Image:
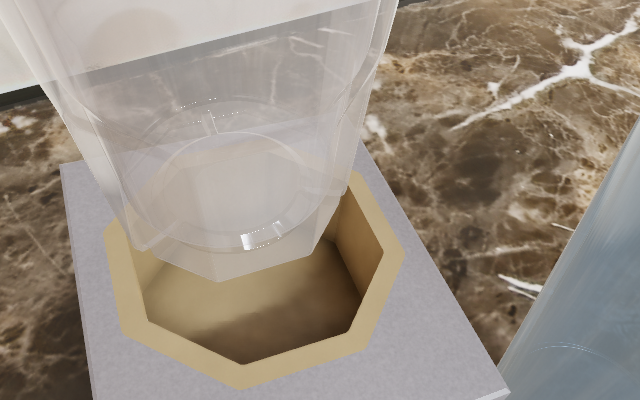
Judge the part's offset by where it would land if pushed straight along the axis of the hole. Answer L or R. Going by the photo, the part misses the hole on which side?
L

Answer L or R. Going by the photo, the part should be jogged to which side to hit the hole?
R

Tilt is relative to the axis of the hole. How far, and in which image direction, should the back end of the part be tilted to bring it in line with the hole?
3° to the right

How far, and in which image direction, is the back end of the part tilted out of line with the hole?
3° to the left

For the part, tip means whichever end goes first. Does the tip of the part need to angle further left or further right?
Further left

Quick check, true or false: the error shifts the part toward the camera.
False

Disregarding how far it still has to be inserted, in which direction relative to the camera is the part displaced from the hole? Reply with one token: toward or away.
away

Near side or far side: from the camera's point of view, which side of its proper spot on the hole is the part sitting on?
Far side
